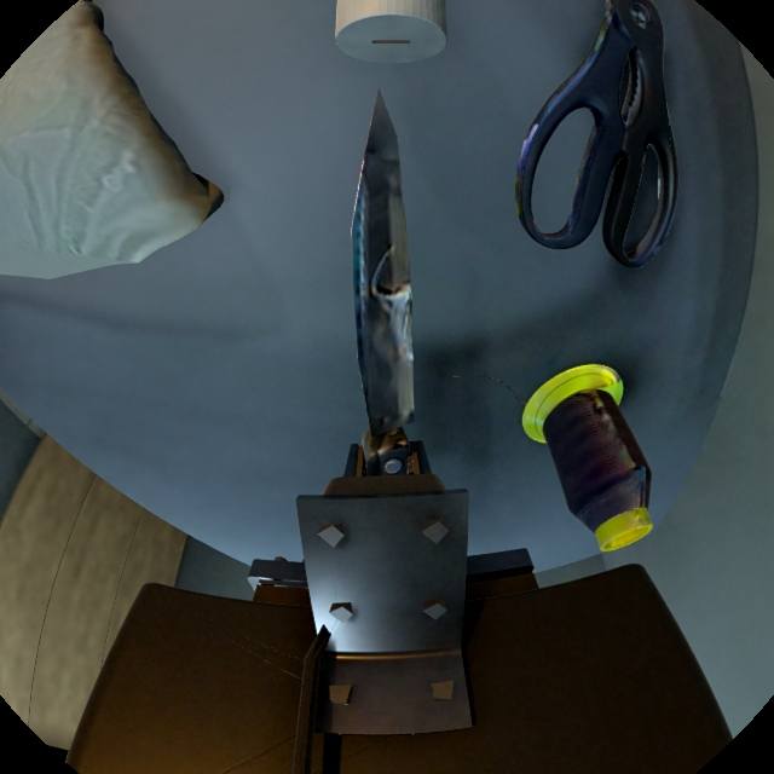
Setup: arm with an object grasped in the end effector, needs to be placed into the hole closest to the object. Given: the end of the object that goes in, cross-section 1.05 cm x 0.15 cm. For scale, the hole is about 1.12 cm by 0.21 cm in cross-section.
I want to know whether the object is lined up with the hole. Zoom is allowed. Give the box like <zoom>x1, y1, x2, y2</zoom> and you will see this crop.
<zoom>280, 0, 510, 230</zoom>
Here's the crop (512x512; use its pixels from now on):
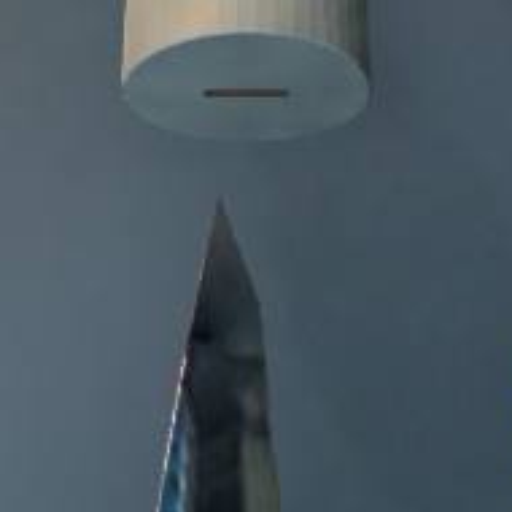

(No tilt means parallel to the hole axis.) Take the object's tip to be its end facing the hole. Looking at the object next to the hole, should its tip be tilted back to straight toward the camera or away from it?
Its tip should be tilted back away from the camera.

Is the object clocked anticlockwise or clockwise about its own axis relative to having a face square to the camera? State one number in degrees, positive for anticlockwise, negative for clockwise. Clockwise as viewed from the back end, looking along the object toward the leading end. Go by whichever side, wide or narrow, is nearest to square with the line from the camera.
-11.9

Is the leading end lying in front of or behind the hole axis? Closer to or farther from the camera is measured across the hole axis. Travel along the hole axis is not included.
behind

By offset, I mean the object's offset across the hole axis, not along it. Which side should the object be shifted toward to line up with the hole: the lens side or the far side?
the lens side

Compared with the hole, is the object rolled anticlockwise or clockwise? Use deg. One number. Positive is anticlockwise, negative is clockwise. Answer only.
-12.9

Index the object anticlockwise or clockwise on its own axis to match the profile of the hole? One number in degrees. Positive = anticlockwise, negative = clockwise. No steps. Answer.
12.9

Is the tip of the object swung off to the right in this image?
No.

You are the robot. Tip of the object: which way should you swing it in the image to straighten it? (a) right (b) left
a
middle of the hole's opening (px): (247, 93)
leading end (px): (218, 193)
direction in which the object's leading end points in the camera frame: [-0.04, -0.86, -0.51]
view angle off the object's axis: 69.9°
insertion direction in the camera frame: [0.00, -0.89, -0.45]
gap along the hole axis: 16.1 mm
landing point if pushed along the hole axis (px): (218, 100)
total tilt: 4.5°
